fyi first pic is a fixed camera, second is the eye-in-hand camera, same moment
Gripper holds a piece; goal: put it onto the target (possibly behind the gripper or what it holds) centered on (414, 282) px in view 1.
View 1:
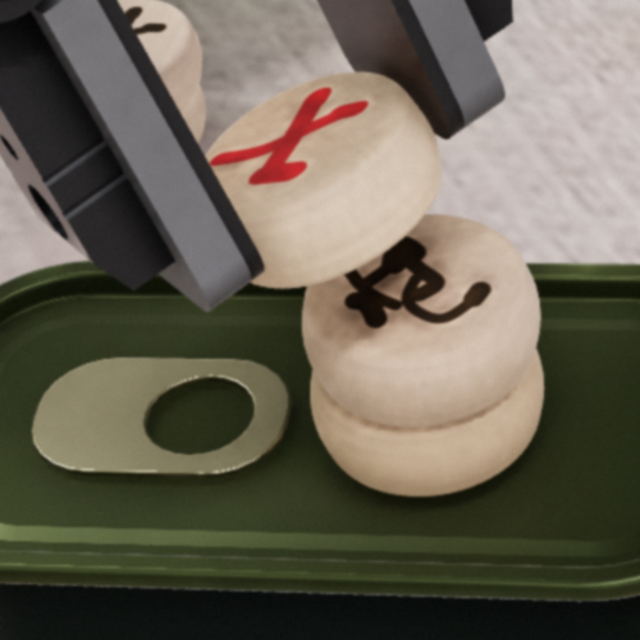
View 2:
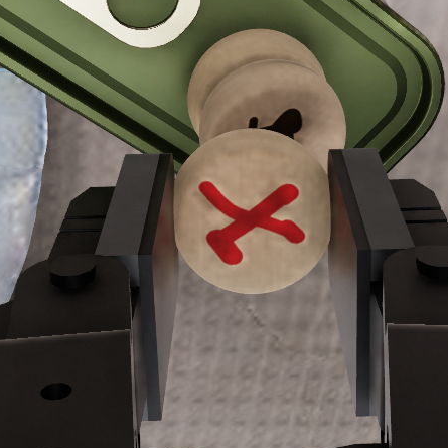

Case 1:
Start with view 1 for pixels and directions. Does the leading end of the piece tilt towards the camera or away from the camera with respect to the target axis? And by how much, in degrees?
10° towards
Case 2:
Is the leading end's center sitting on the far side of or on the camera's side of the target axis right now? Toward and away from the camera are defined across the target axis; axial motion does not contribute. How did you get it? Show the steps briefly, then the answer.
View 1: leading end at [338, 218], target at [414, 282]
View 2: leading end at [251, 198], target at [278, 147]
Let g be the gap along the axis, d the offset away from view 1's camera, and s the offset to the right in view 1
s ≈ -6.2 mm
In view 1 it looks 7.7 mm out along the axis: 0.75 g + 0.66 d + 0.01 s = 7.7
In view 2 it looks 5.9 mm out along the axis: 0.58 g - 0.6 d + 0.55 s = 5.9
Solving: g = 13.0 mm, d = -3.0 mm
So: camera's side
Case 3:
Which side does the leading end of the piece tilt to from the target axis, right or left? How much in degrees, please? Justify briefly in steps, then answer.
Leading end at [338, 218]
10 mm back along its center line: [296, 139]
If it were straight, that would be at [323, 141]
The difference has a component of 26.0 px left
At about 10.19 px/mm, that's 26.0 / 10.19 = 2.6 mm
Its back end leans asin(2.6 / 10) = 15° that way, so its leading end points right
So: 15° right
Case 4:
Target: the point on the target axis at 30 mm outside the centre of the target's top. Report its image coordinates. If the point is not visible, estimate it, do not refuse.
[371, 54]
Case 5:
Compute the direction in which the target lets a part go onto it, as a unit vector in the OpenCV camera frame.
[0.15, 0.73, 0.66]
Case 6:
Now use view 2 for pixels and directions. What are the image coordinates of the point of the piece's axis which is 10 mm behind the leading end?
[252, 223]
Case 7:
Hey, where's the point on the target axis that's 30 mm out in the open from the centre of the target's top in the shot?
[321, 263]
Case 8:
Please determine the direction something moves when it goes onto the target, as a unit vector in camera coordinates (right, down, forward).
[-0.17, -0.52, 0.84]
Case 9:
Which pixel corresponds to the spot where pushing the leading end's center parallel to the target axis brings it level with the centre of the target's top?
[237, 152]
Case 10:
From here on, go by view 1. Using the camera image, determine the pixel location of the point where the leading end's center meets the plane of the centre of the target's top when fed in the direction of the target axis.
[358, 313]
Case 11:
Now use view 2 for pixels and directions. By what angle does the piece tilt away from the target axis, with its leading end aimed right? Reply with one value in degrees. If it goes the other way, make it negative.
5
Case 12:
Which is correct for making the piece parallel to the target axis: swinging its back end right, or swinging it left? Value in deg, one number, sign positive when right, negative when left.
5
